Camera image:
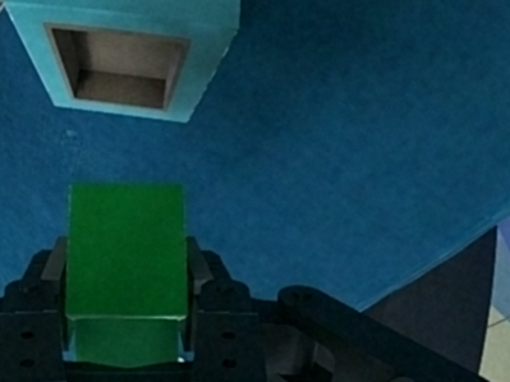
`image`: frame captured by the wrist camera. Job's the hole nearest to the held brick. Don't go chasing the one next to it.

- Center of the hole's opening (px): [117, 76]
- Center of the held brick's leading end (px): [126, 214]
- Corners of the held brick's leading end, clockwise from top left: [69, 182], [184, 182], [165, 235], [86, 235]
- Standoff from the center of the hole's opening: 42.7 mm
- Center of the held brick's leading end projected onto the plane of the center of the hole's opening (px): [142, 90]
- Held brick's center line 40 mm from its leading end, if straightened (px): [110, 333]

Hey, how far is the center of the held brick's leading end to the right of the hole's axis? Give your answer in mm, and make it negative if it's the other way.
+8.8

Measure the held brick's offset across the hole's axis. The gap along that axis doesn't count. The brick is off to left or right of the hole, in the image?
Right

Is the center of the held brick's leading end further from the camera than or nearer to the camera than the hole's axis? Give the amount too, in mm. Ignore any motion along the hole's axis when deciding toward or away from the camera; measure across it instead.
Further, 11.8 mm

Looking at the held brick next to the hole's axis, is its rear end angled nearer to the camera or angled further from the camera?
Nearer

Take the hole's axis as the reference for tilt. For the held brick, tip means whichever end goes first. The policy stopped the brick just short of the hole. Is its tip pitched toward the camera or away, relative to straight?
Its tip is pitched away from the camera.

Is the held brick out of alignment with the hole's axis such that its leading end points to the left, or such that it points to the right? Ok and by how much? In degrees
Left, 7°
